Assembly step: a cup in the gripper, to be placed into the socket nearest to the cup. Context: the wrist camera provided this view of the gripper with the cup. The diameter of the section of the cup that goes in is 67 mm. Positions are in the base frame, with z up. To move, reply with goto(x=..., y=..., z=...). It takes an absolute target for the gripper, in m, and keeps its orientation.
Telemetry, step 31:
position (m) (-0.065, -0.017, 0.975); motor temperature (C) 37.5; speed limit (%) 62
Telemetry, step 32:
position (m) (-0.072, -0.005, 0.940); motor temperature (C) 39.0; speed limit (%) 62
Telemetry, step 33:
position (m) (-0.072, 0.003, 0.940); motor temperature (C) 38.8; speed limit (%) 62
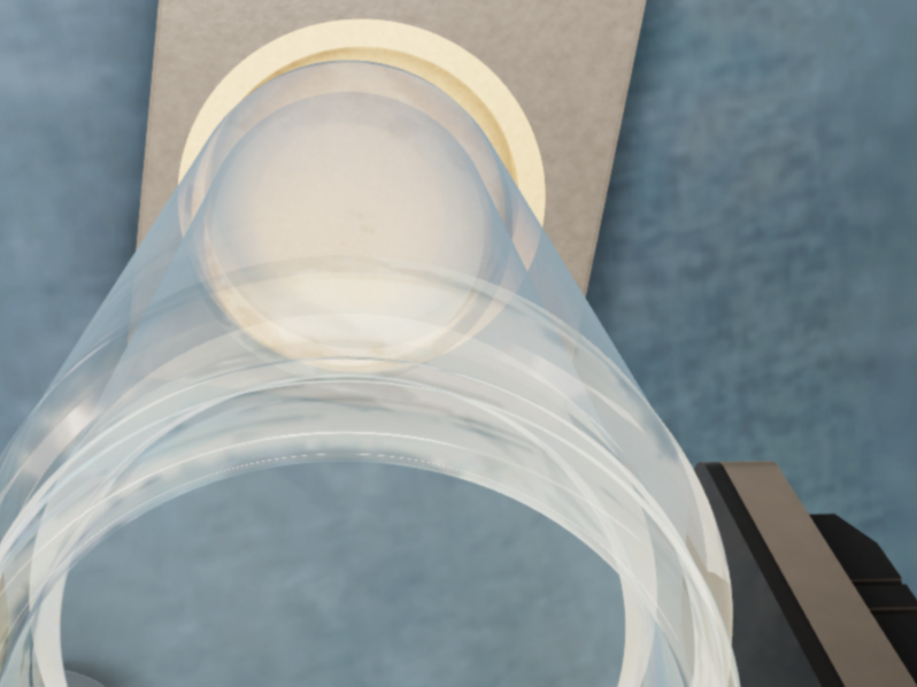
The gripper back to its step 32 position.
goto(x=-0.072, y=-0.005, z=0.940)
